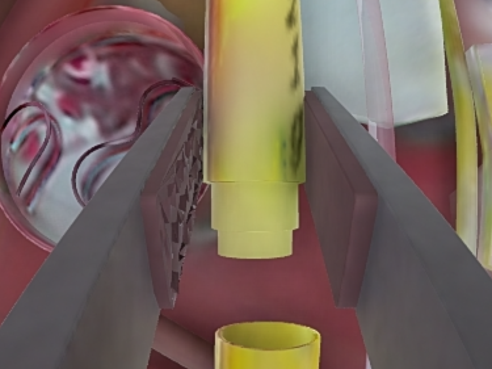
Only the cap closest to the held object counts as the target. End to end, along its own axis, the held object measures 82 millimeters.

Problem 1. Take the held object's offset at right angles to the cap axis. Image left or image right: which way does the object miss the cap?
Image left
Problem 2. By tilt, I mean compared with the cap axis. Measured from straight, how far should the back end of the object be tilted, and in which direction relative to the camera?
3°, away from the camera
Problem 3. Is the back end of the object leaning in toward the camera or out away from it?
toward
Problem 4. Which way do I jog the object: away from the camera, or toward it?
toward
